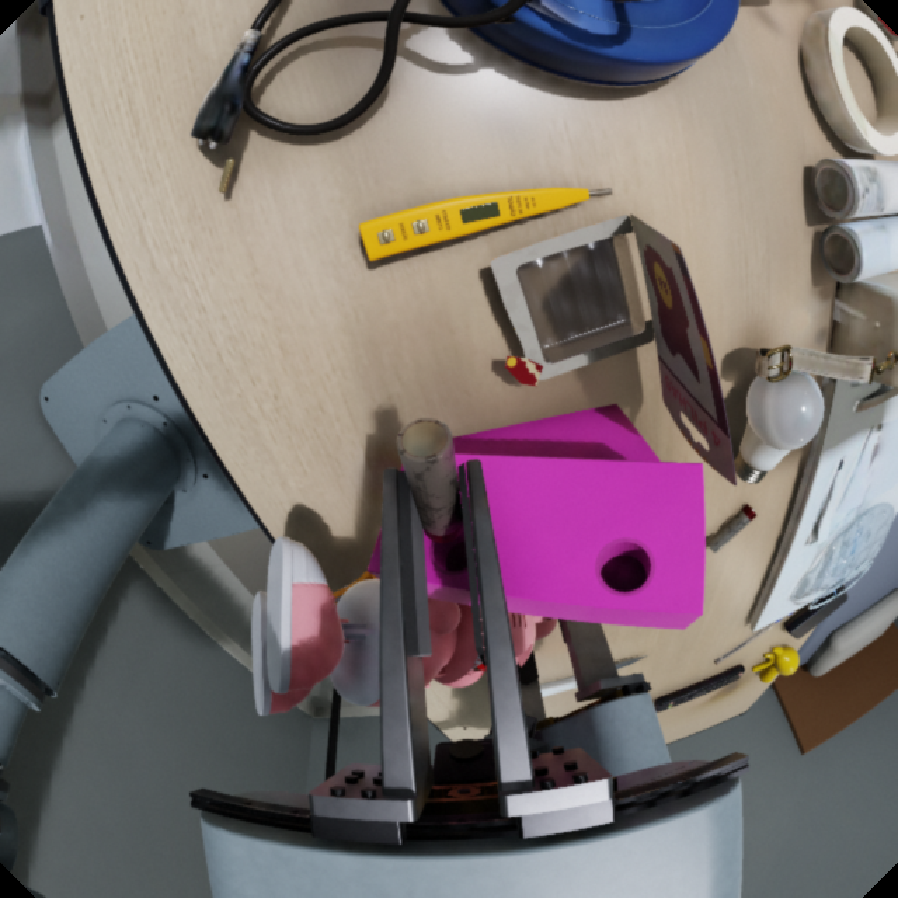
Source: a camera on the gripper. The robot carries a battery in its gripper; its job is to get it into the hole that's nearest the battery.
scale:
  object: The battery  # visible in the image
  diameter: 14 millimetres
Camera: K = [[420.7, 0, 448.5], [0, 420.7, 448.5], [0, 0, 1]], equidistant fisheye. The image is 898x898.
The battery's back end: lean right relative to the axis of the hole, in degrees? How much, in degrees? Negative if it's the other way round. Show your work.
Leading end at (443, 526)
50 mm back along its center line: (424, 438)
If it were straight, that would be at (378, 449)
The difference has a component of 43.8 px right
At about 3.71 px/mm, that's 43.8 / 3.71 = 11.8 mm
Its back end leans asin(11.8 / 50) = 14° that way, so its leading end points left
=> 14
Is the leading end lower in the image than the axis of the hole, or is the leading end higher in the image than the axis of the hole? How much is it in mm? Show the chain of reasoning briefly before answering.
Leading end at (443, 526), hole at (455, 549)
Gap along the axis ≈ 10.6 mm
Pushed straight in, it lands at (453, 537)
Its miss has a component of 11.5 px up in the image
Scale that way ≈ 2.52 px/mm
Offset = 11.5 / 2.52 = 4.6 mm
=> Higher, 4.6 mm
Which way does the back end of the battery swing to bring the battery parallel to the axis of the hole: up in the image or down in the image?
Down
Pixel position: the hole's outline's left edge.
(433, 551)
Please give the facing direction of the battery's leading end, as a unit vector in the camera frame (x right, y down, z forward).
[0.09, 0.59, 0.80]
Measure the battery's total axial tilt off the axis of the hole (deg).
14°
